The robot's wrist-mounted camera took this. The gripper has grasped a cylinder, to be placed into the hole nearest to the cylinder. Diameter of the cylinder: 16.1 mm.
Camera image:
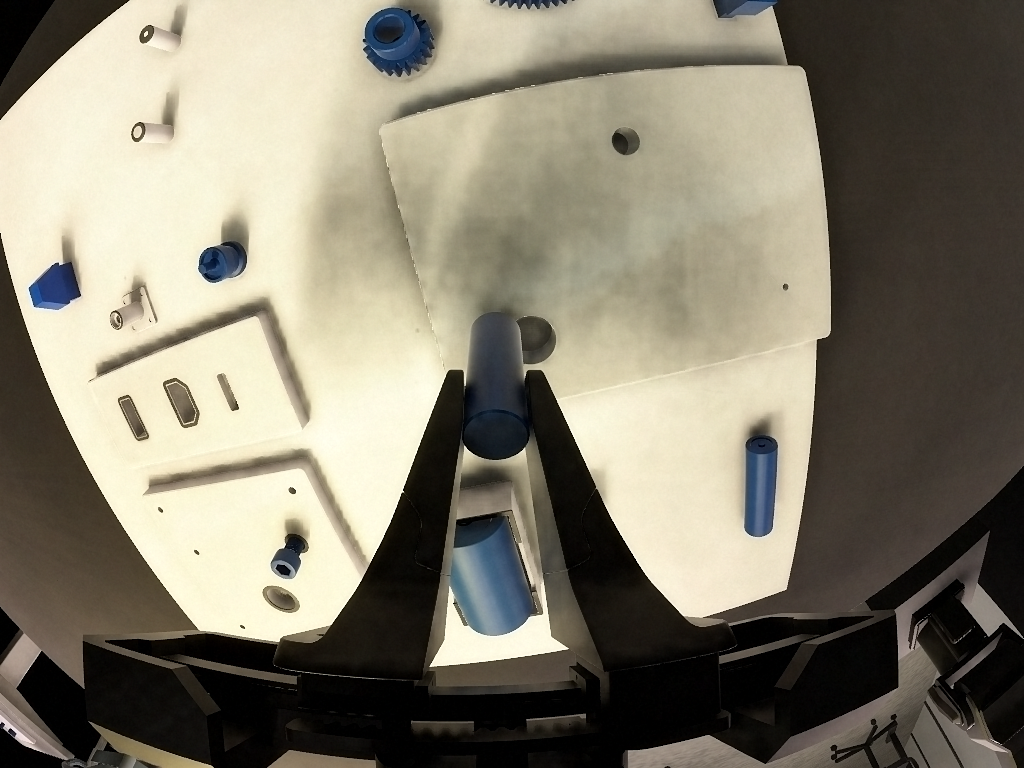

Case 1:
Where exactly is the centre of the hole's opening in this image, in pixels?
(531, 340)

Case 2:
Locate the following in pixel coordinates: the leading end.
(495, 333)

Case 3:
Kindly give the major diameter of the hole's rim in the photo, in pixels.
50

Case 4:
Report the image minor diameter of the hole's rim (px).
47

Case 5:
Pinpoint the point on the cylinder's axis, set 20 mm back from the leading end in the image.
(495, 368)

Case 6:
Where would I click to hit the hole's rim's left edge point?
(505, 342)

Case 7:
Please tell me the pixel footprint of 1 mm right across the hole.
3.0

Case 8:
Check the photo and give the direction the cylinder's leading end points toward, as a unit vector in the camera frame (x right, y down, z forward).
[-0.03, -0.58, 0.81]

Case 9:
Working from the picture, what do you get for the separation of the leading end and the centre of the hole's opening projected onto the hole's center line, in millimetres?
5.3

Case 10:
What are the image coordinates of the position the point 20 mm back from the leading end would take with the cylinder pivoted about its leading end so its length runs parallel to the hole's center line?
(494, 354)

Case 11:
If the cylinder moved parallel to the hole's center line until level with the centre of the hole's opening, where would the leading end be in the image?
(495, 329)

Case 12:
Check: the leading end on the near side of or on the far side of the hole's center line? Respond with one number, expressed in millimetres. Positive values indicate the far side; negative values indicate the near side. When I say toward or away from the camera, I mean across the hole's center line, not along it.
-5.0

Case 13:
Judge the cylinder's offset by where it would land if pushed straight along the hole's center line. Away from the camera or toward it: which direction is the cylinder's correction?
Away from the camera.

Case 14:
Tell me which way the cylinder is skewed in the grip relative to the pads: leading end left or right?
right

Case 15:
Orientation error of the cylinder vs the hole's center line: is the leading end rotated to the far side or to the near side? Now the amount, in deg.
13 degrees to the near side

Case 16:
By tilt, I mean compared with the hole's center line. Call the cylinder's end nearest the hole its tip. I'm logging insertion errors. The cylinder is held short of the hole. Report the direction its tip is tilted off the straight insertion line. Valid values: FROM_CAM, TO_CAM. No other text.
TO_CAM
